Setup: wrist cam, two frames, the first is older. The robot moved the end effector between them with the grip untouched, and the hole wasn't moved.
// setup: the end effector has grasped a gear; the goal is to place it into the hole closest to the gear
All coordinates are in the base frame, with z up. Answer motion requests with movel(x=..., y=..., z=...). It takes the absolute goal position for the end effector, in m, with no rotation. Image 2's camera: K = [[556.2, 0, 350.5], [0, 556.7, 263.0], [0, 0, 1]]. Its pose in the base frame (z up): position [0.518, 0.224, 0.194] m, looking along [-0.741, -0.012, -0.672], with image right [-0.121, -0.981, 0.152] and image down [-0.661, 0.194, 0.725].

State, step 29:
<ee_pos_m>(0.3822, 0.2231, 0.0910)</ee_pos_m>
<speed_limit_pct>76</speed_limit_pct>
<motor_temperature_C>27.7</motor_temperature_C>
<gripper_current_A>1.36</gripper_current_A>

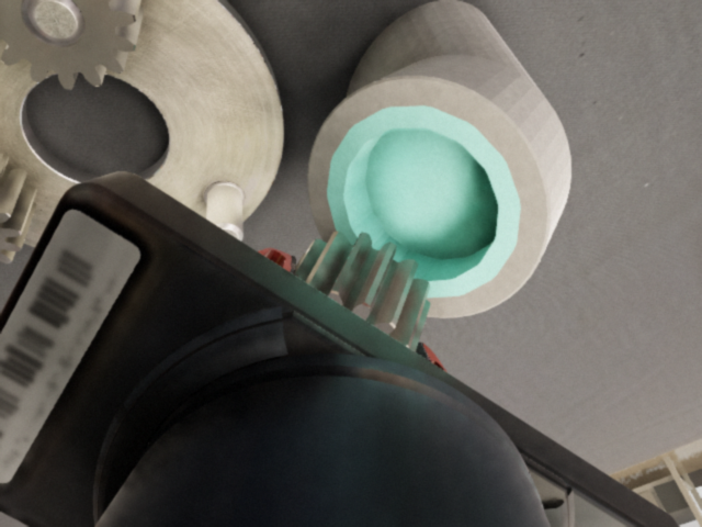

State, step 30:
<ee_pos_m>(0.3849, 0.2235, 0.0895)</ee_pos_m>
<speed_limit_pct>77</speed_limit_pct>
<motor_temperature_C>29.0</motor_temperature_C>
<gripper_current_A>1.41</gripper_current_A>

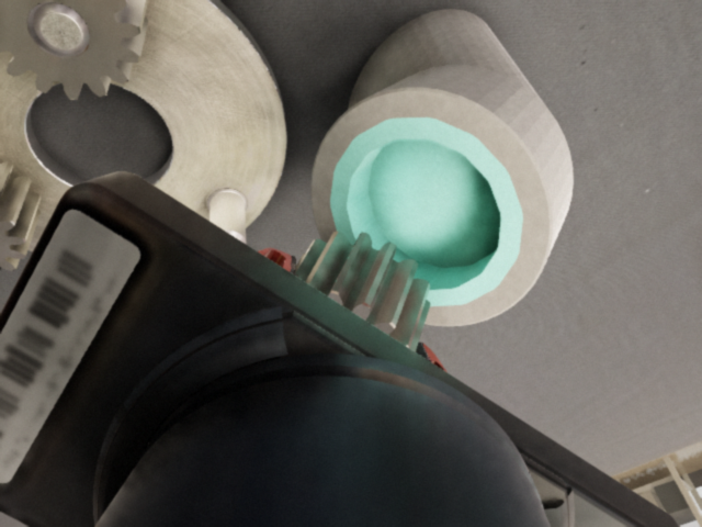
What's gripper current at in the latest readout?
1.41 A

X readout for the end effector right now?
0.3849 m

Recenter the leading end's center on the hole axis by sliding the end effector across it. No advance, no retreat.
movel(x=0.4054, y=0.2095, z=0.0908)

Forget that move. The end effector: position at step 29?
(0.3822, 0.2231, 0.0910)
